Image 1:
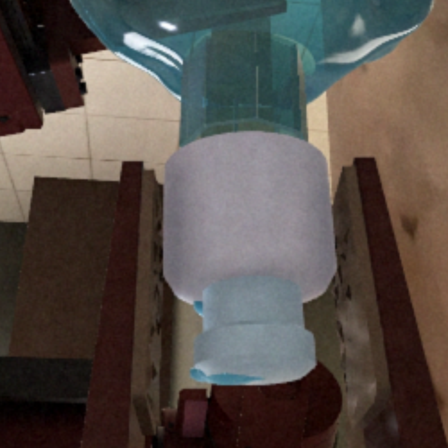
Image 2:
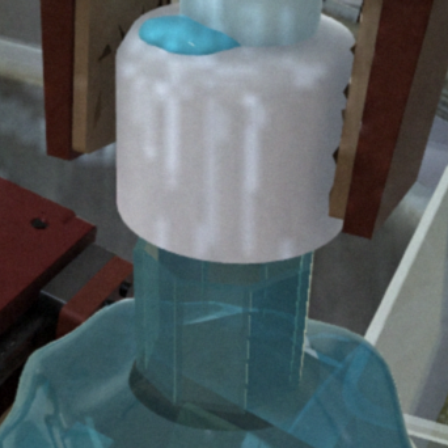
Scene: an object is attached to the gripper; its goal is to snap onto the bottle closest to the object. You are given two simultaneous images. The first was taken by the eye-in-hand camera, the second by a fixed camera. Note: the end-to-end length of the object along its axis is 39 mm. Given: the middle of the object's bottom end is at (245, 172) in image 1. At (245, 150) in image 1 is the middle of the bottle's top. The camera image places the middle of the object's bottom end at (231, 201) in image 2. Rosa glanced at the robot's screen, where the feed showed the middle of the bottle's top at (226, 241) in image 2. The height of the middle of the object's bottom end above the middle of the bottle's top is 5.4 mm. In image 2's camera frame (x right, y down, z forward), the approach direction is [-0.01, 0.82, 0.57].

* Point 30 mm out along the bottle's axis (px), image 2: (233, 23)
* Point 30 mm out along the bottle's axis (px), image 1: (246, 300)
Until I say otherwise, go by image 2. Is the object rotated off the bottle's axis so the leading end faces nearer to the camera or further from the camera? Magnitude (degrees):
1 degree further
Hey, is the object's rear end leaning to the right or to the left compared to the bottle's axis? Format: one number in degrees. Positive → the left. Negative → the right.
-1
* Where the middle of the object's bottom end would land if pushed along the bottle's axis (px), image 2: (230, 236)
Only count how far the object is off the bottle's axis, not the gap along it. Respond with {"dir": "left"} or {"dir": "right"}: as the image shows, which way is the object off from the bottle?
{"dir": "right"}
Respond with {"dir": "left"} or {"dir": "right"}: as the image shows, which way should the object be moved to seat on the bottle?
{"dir": "left"}
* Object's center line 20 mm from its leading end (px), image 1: (249, 273)
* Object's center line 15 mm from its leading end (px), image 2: (238, 96)
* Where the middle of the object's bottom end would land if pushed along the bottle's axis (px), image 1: (245, 147)
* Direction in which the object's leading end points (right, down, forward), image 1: [-0.02, -0.89, 0.46]
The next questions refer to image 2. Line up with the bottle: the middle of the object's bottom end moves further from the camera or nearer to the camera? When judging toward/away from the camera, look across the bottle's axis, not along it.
Nearer
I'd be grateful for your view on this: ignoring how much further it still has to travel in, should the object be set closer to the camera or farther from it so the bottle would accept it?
closer
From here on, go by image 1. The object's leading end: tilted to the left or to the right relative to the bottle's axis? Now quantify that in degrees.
1 degree left
